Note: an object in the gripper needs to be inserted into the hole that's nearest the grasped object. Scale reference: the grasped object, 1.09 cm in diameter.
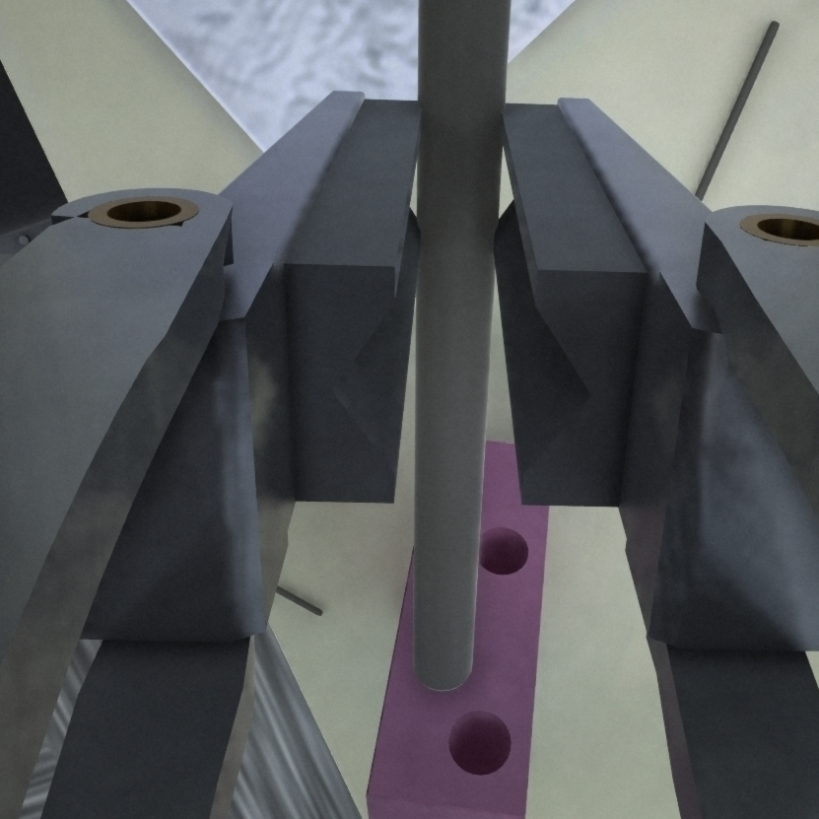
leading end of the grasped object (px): [442, 669]
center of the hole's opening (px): [479, 742]
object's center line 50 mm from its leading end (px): [449, 459]
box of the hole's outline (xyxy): [448, 710, 511, 775]
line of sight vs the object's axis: 38°
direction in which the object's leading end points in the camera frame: [-0.04, 0.86, 0.52]
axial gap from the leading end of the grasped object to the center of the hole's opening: 23.1 mm
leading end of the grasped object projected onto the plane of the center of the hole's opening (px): [440, 718]

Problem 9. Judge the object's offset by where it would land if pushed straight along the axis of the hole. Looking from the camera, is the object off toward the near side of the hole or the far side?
Far side

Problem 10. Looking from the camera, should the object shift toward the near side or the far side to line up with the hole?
Near side

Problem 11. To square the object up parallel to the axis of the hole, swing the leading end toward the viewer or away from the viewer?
away

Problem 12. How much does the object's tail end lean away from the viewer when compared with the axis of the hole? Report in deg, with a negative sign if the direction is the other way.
14

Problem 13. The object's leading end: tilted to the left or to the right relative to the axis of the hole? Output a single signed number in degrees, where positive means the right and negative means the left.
1

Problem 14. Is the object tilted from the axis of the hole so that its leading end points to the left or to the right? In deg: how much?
right, 1°
